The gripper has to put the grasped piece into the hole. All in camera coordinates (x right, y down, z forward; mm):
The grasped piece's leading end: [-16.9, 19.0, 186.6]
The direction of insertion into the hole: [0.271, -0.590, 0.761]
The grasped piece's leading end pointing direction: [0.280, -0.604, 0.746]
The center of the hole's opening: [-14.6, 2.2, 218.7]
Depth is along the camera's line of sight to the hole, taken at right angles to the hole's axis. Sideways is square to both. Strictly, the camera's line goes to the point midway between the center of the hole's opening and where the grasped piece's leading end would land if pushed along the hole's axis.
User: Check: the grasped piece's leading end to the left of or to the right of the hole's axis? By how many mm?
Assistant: 4 mm right

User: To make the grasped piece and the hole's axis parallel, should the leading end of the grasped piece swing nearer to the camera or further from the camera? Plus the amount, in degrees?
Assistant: 1 deg further

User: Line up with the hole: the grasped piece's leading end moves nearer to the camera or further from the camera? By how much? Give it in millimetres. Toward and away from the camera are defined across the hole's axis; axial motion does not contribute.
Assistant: 9 mm further
